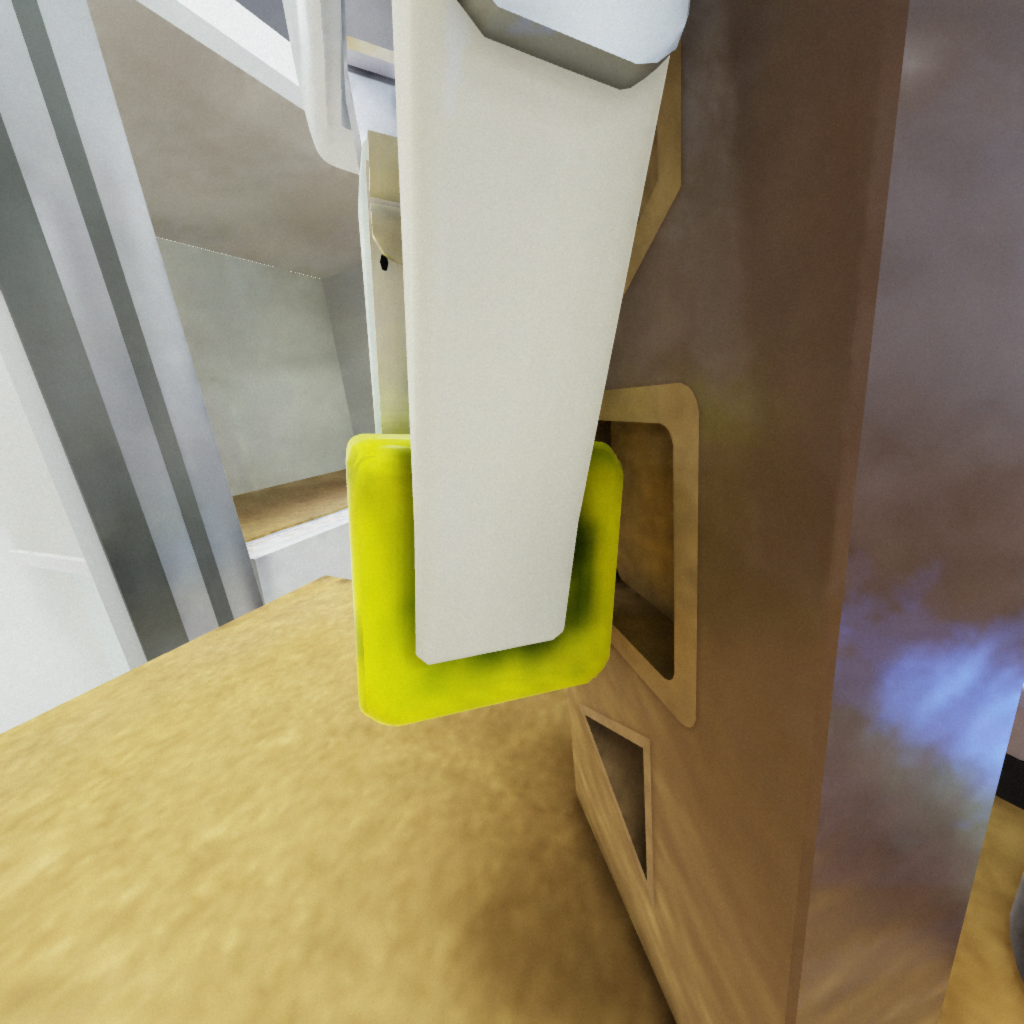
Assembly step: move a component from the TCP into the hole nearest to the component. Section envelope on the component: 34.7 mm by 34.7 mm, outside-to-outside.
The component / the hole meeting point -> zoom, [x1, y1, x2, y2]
[210, 350, 720, 860]
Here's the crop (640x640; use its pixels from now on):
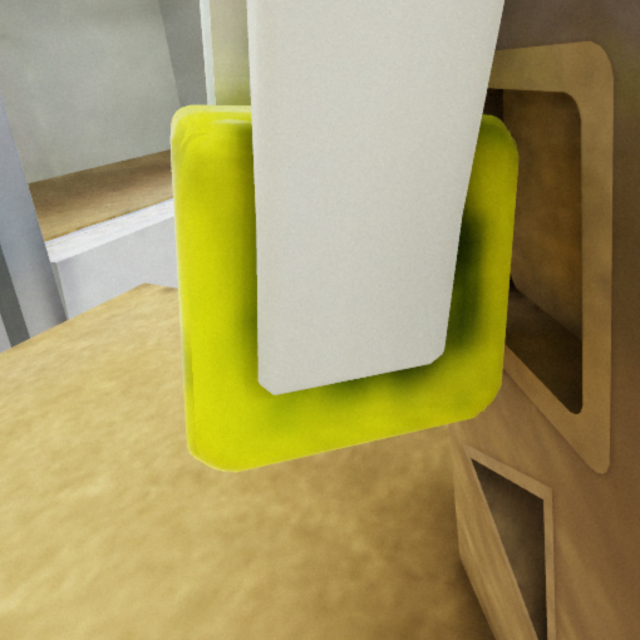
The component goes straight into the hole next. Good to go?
Not yet. Swing the component's rear end 5° toward the bottom of the picture and 10° away from the viewer, pivoting on its leading end. Then slide it straight in.
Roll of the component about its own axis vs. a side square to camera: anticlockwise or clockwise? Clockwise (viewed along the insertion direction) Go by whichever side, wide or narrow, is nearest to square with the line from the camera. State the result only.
Clockwise
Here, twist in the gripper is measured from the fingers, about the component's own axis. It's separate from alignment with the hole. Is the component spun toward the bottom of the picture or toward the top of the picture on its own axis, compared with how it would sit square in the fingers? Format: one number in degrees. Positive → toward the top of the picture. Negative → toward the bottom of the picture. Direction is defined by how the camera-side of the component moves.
+2
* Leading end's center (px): (444, 237)
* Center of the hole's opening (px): (500, 225)
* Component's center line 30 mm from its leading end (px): (220, 256)
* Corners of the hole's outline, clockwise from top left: (443, 85), (581, 92), (583, 425), (458, 295)
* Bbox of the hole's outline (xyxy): [443, 85, 583, 425]
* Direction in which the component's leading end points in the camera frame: [0.93, -0.05, 0.36]
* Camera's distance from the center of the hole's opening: 7.6 cm
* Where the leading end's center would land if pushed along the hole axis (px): (500, 227)
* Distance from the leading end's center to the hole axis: 0.3 mm
